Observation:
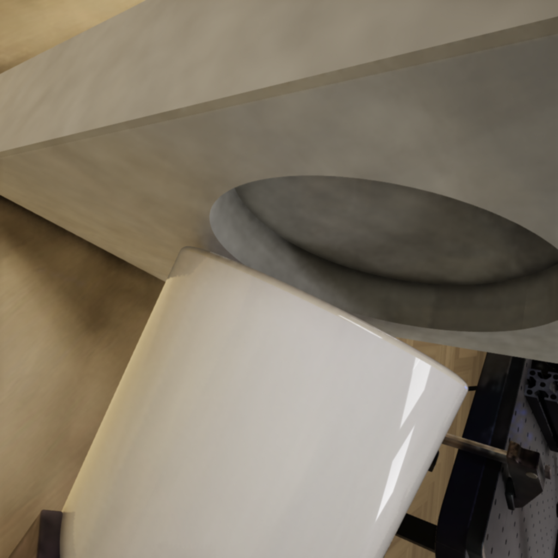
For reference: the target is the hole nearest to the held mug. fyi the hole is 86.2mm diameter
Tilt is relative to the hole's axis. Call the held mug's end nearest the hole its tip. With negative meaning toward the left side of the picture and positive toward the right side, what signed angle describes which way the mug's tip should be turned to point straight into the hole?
-11°
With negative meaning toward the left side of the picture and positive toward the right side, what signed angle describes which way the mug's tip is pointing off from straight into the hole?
+11°
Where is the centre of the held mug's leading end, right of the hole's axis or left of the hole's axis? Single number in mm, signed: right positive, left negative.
-11.2
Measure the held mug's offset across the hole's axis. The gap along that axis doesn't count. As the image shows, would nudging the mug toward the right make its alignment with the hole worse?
No
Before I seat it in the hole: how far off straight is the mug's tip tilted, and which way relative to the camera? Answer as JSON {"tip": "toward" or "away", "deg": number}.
{"tip": "toward", "deg": 8}
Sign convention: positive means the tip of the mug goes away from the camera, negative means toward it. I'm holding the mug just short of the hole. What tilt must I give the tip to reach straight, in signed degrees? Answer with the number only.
8
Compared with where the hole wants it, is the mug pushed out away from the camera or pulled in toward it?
Pushed out
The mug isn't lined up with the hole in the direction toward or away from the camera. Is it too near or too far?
Too far
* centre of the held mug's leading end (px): (319, 315)
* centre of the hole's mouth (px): (374, 275)
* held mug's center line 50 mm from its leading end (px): (238, 481)
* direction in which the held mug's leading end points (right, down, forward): [0.45, -0.89, 0.11]
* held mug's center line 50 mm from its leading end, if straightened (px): (266, 503)
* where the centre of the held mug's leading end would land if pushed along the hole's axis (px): (328, 282)
